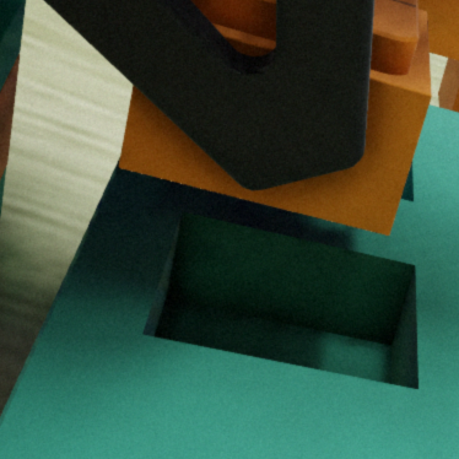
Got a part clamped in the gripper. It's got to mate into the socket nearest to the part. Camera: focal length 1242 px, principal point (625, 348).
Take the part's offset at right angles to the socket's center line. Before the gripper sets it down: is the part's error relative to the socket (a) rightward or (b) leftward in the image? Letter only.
b

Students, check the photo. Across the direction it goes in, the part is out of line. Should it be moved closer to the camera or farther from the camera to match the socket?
Closer

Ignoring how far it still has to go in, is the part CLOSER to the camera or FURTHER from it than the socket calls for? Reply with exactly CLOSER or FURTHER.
FURTHER

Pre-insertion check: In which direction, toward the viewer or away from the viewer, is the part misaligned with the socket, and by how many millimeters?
Away from the viewer, 8 mm
